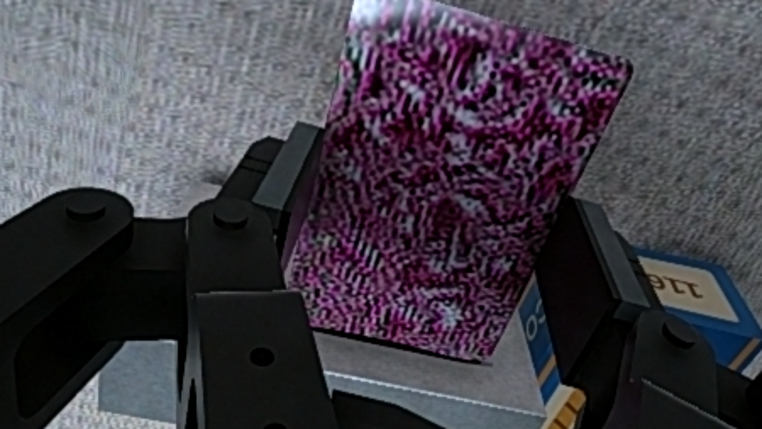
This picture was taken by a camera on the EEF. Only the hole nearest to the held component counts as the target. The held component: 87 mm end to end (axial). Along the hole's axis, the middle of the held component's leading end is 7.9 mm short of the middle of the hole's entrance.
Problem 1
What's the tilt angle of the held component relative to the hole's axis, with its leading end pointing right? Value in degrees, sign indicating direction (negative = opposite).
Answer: 1

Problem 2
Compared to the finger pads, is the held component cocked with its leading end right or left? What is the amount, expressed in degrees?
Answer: 0°

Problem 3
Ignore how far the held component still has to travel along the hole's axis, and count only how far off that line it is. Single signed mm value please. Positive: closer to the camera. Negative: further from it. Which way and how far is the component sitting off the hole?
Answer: 7.8
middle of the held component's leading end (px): (386, 341)
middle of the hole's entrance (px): (384, 341)
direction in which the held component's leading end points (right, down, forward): [-0.26, 0.84, 0.47]
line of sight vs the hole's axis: 47°
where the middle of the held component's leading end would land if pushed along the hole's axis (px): (378, 361)
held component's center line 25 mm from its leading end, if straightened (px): (414, 269)
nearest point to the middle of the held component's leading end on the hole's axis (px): (391, 322)
